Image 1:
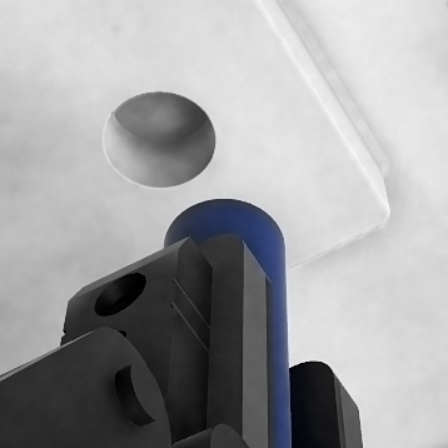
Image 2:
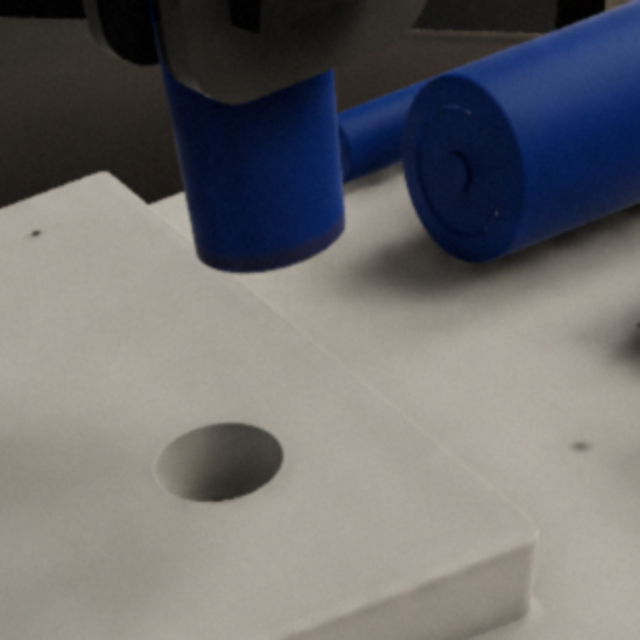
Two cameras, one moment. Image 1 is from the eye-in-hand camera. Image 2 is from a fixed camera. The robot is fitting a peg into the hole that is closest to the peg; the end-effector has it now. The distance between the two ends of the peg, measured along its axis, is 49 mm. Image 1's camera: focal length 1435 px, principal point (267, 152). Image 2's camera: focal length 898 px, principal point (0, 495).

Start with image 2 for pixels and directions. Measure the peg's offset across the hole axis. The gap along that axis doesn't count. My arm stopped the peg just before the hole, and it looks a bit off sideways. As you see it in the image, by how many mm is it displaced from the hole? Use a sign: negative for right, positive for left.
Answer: -9.6 mm
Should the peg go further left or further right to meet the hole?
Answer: left
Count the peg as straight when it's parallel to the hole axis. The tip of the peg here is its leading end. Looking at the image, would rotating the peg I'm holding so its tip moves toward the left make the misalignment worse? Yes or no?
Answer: No
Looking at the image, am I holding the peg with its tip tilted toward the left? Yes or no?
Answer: No
